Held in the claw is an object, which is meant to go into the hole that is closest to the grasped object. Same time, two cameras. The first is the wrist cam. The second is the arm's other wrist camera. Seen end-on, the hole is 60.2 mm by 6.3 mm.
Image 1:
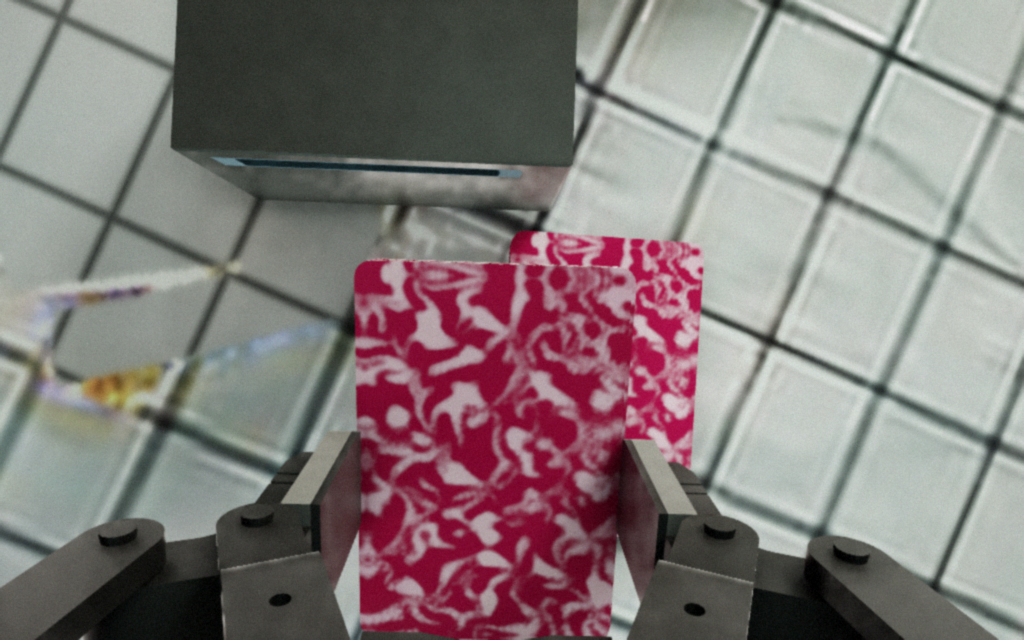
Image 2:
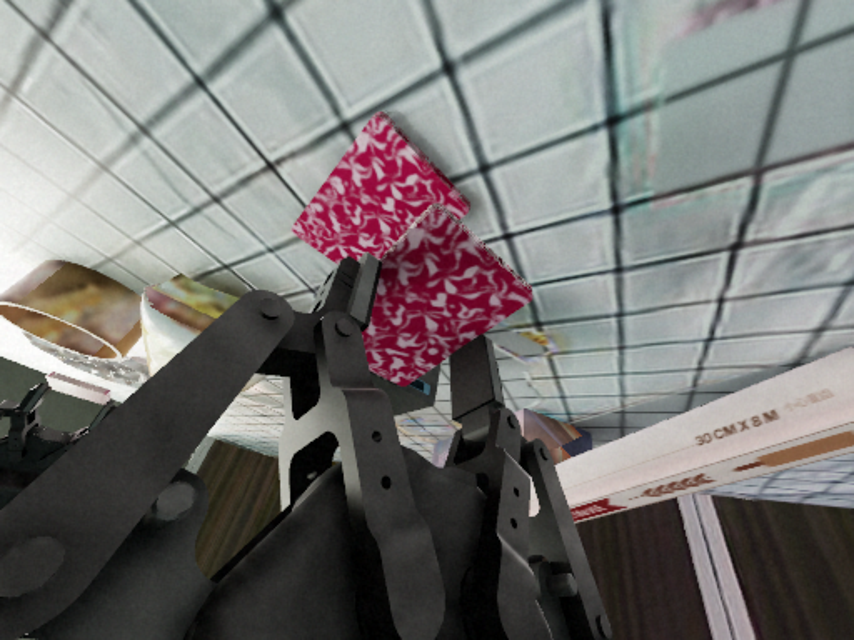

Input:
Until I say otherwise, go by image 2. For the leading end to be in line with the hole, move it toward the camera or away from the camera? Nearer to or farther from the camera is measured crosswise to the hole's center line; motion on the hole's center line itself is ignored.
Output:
away

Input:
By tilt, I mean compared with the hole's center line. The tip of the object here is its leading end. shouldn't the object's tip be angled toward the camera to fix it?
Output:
no

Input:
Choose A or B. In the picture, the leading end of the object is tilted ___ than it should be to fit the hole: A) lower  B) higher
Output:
A

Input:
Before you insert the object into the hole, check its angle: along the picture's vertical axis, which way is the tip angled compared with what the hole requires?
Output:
Down
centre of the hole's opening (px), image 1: [370, 167]
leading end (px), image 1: [497, 261]
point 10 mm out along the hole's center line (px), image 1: [368, 210]
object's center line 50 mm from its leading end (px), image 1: [490, 484]
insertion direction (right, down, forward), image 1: [0.04, -1.00, 0.02]
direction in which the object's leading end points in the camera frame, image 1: [0.04, -0.98, -0.22]
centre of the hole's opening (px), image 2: [389, 368]
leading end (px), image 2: [360, 362]
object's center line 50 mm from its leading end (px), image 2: [423, 309]
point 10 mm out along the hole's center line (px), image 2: [398, 364]
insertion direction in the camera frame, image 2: [-0.65, 0.36, 0.67]
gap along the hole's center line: 0.023 m
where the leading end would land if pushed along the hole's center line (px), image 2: [340, 372]
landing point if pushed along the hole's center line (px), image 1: [501, 154]

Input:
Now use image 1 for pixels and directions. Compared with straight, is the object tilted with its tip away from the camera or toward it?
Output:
It's tilted with its tip toward the camera.

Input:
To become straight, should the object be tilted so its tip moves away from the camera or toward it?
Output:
It should be tilted so its tip moves away from the camera.
